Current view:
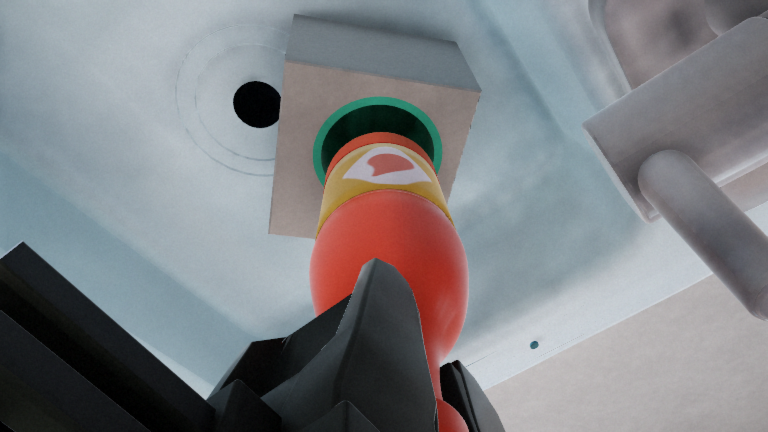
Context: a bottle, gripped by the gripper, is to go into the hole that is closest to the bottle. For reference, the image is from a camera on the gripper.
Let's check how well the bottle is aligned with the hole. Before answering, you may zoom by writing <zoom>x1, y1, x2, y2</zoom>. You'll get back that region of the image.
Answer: <zoom>210, 10, 530, 330</zoom>
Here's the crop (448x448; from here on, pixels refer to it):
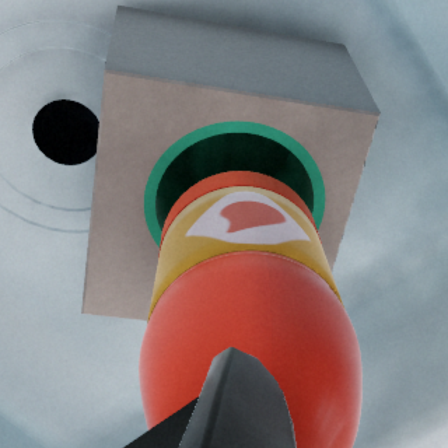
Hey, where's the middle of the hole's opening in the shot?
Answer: (235, 206)
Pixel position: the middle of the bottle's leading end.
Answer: (239, 244)
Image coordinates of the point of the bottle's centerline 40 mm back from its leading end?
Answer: (246, 326)
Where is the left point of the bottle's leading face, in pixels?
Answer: (162, 254)
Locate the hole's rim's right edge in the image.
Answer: (313, 196)
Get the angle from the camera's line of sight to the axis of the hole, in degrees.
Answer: 29.6°
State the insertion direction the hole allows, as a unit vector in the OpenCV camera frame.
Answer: [-0.07, -0.58, 0.81]
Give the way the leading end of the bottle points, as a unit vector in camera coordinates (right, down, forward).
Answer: [-0.03, -0.39, 0.92]
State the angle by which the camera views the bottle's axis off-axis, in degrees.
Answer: 20.0°
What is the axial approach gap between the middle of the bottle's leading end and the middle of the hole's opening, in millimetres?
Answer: 5.2 mm
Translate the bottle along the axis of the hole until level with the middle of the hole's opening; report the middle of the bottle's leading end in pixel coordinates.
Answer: (237, 232)
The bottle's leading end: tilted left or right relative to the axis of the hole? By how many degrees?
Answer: right, 0.7°
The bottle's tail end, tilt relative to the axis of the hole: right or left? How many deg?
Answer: left, 0.7°
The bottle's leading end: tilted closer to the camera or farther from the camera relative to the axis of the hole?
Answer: farther
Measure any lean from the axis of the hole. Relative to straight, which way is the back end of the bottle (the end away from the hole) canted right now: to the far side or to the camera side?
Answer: Camera side
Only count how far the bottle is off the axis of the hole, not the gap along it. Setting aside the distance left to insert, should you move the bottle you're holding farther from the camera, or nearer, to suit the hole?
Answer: Nearer
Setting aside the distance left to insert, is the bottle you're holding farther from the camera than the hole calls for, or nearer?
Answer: Farther
